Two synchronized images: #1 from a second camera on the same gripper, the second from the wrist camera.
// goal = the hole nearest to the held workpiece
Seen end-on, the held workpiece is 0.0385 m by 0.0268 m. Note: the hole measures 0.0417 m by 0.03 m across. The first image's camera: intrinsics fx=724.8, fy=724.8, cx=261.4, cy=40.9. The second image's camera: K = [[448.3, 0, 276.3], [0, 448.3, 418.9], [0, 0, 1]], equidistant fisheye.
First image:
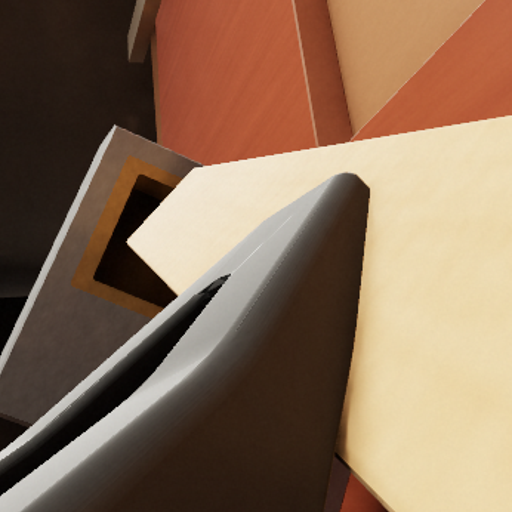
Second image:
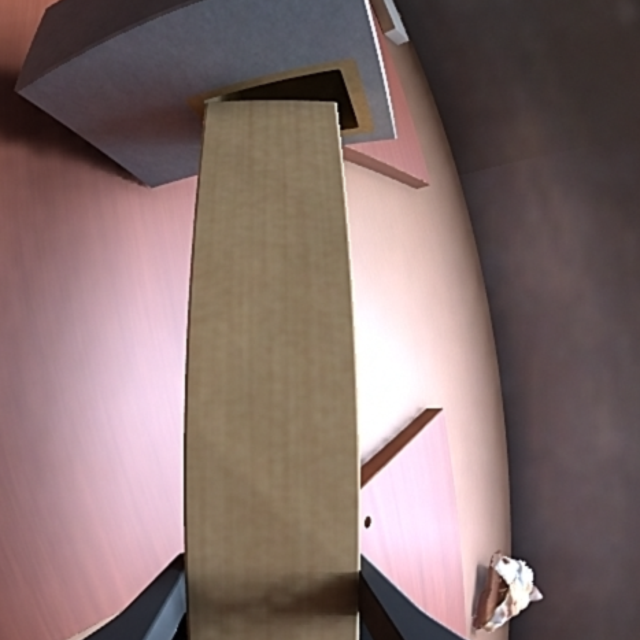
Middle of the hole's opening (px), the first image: (186, 254)
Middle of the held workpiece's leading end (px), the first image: (211, 252)
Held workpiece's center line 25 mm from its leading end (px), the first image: (230, 261)
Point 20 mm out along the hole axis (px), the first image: (202, 253)
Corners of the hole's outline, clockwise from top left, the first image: (139, 172), (272, 231), (234, 337), (92, 279)
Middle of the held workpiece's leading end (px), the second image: (270, 128)
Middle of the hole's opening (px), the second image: (284, 112)
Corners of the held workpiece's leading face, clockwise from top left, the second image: (205, 101), (336, 101), (327, 155), (214, 155)
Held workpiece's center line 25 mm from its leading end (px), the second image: (270, 188)
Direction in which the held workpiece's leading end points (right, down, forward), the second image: [-0.01, -0.99, 0.12]
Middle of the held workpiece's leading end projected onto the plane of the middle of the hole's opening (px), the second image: (270, 120)
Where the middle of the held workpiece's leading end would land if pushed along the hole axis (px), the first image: (208, 252)
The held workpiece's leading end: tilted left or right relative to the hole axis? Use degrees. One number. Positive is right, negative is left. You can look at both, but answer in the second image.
1
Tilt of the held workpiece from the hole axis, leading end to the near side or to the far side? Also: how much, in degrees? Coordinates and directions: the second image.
6° to the far side
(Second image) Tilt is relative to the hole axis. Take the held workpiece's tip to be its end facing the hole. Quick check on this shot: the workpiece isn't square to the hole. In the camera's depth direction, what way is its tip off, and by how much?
Away from the camera, 6°
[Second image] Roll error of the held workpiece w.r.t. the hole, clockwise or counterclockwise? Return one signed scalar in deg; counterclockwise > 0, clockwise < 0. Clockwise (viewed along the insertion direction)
-20
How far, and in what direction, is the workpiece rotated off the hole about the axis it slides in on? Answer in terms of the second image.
20 degrees clockwise
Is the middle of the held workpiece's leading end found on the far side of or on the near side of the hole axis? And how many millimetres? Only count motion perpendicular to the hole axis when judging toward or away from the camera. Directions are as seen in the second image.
4.3 mm to the far side
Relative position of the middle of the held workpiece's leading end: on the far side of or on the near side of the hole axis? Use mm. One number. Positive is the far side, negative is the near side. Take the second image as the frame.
4.3
